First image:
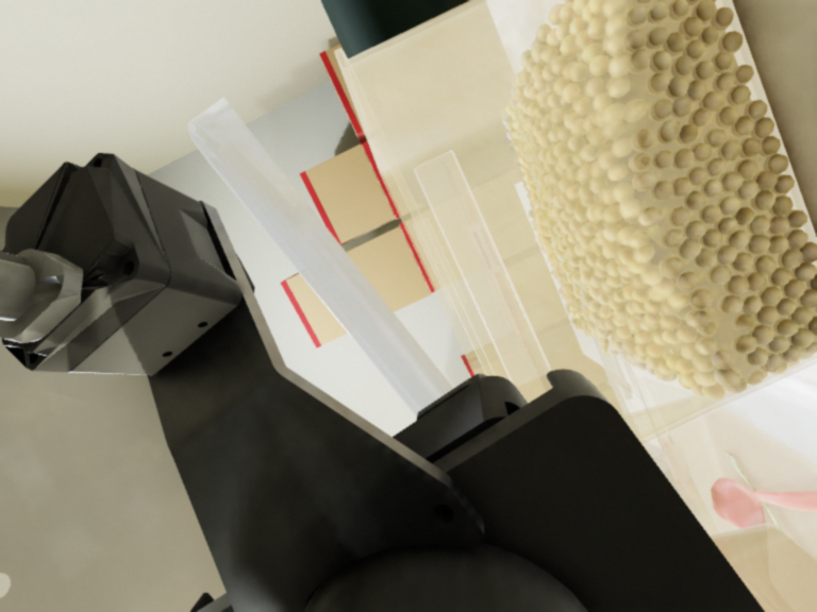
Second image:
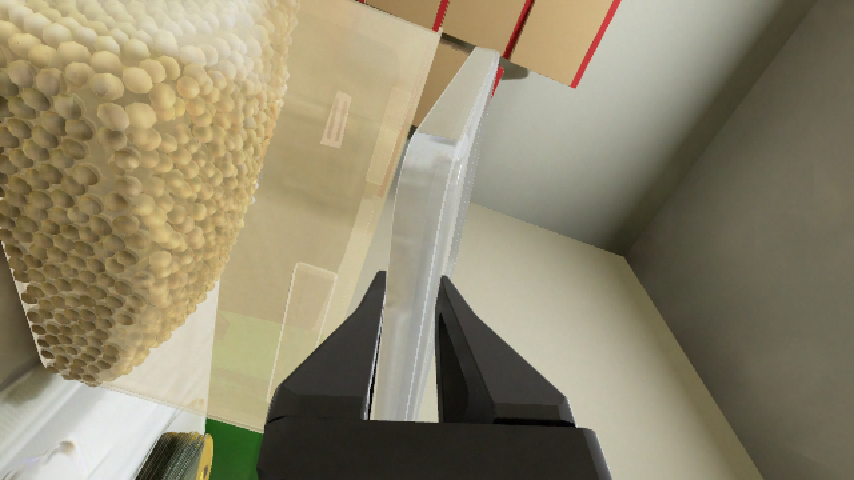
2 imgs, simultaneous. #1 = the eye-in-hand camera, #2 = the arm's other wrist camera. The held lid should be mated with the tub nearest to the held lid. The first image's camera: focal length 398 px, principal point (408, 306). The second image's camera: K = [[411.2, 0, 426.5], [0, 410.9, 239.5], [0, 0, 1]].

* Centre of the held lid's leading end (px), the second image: (430, 234)
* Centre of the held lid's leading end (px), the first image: (381, 298)
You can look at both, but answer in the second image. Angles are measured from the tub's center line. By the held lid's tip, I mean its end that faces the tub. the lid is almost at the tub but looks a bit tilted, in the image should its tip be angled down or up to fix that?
its tip should be angled up.
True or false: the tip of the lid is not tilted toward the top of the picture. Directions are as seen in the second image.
True
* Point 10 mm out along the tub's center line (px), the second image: (394, 217)
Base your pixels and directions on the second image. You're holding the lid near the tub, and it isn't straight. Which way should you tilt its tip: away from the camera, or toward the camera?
toward
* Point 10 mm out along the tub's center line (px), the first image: (419, 284)
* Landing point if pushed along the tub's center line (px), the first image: (431, 275)
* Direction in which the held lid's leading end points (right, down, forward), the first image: [0.78, -0.62, 0.04]
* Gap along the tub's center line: 39 mm
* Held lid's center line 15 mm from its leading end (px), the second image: (451, 239)
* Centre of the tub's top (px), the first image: (432, 278)
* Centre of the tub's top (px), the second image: (380, 213)
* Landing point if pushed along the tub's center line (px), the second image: (379, 216)
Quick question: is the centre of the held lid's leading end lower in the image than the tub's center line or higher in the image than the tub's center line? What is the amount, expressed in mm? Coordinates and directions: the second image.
Lower, 3 mm
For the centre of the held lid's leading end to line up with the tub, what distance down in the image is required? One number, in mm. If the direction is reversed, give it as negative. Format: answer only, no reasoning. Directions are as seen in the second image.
-3
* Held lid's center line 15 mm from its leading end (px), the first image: (365, 311)
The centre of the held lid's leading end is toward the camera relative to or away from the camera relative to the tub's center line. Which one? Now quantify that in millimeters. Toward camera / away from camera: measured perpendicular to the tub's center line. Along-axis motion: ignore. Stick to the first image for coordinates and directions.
Toward, 2 mm
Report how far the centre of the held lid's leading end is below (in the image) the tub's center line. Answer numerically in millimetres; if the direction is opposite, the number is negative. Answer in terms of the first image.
-2
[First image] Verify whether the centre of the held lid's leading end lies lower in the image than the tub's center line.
No
